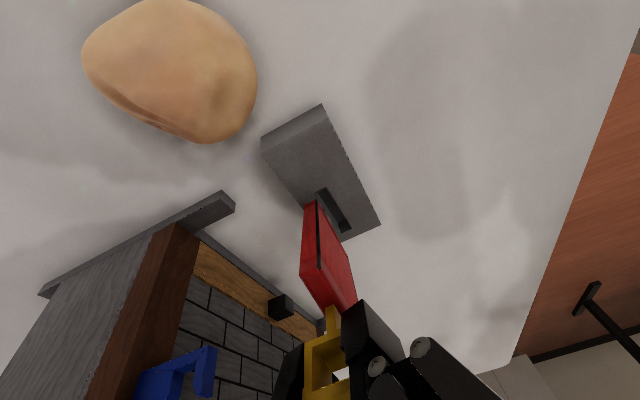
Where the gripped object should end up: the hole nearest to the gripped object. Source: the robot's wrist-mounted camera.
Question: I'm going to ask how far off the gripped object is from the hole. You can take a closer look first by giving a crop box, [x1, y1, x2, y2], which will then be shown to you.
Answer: [180, 90, 490, 400]
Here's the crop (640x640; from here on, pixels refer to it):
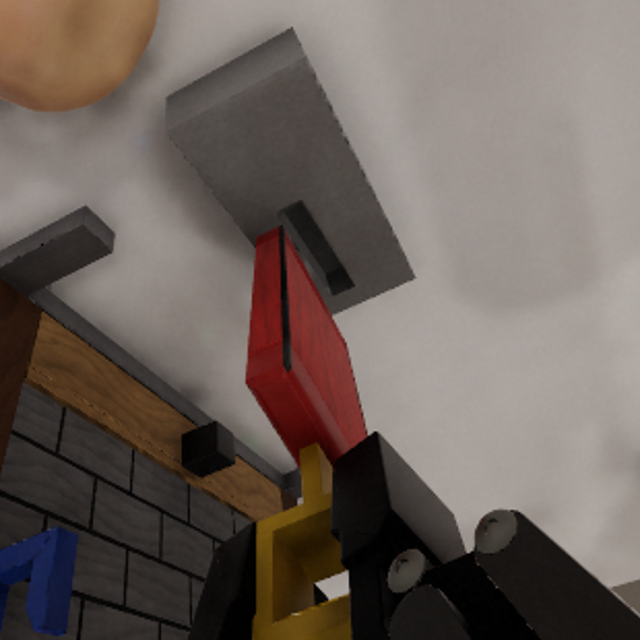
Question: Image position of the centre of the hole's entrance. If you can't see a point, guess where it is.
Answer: [318, 252]
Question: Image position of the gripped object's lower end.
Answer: [303, 291]
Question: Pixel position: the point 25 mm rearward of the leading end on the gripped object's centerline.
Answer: [308, 337]
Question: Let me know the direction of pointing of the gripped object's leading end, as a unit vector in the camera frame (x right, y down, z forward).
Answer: [-0.03, -0.34, 0.94]
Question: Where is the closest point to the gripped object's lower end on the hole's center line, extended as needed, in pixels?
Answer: [328, 287]
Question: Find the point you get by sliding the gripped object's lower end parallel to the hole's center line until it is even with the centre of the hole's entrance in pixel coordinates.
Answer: [294, 255]
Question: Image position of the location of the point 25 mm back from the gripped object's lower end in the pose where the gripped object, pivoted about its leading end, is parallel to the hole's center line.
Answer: [320, 363]
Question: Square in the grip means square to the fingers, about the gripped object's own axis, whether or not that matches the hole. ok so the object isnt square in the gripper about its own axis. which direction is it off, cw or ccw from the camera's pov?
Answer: cw
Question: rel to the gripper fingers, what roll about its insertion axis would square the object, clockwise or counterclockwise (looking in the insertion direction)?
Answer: counterclockwise
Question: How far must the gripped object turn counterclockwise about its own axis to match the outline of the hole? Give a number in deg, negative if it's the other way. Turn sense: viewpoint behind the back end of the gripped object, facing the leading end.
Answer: 1
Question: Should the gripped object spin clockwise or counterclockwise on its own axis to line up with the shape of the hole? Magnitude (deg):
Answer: 1° counterclockwise
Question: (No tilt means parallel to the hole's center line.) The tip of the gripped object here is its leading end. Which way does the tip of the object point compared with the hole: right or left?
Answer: Right
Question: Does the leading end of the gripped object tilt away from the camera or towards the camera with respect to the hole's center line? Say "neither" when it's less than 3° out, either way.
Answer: away
